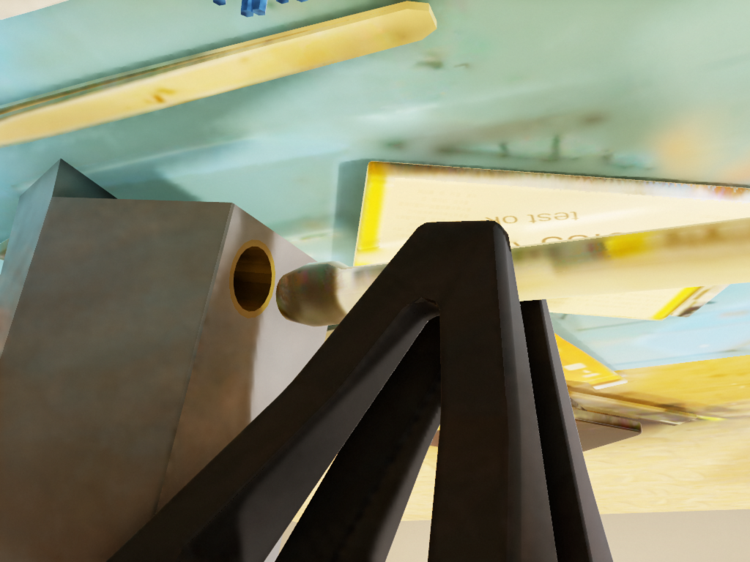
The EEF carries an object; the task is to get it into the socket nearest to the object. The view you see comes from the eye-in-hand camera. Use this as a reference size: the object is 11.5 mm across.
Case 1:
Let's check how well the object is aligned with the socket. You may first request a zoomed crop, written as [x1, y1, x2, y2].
[190, 170, 420, 400]
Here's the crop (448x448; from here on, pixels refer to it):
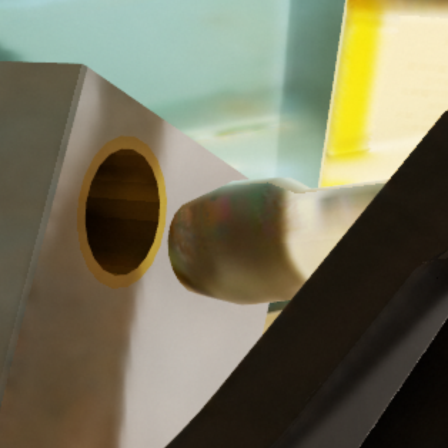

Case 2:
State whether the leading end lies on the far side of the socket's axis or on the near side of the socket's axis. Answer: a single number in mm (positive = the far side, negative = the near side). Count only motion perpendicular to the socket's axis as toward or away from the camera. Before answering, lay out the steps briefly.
Leading end at [199, 247], socket at [123, 212]
Gap along the axis ≈ 8.9 mm
Pushed straight in, it lands at [121, 240]
Its miss has a component of 0.3 px to the near side
Scale that way ≈ 6.01 px/mm
Offset = 0.3 / 6.01 = 0.0 mm
=> 0.0

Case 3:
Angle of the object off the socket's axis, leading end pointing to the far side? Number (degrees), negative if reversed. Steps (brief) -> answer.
If it were straight, the object would be seen about 58° from end-on
It's seen about 50° from end-on
Its tail end leans 58 - 50 = 8° to the near side, so its leading end points to the far side
=> 8

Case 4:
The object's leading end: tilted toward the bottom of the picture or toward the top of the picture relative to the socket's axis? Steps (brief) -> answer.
Leading end at [199, 247]
10 mm back along its center line: [284, 238]
If it were straight, that would be at [292, 256]
The difference has a component of 16.6 px toward the top of the picture
At about 10.99 px/mm, that's 16.6 / 10.99 = 1.5 mm
Its tail end leans asin(1.5 / 10) = 9° that way, so its leading end points toward the bottom of the picture
=> down

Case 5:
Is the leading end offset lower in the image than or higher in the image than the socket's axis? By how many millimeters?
2.7 mm lower

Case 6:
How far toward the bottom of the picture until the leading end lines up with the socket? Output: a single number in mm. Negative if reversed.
-2.7

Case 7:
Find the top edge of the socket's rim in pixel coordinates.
[129, 148]

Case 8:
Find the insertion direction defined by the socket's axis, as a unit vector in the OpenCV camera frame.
[-0.89, -0.07, 0.44]

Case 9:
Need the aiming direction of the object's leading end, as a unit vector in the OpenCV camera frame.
[-0.82, 0.09, 0.56]
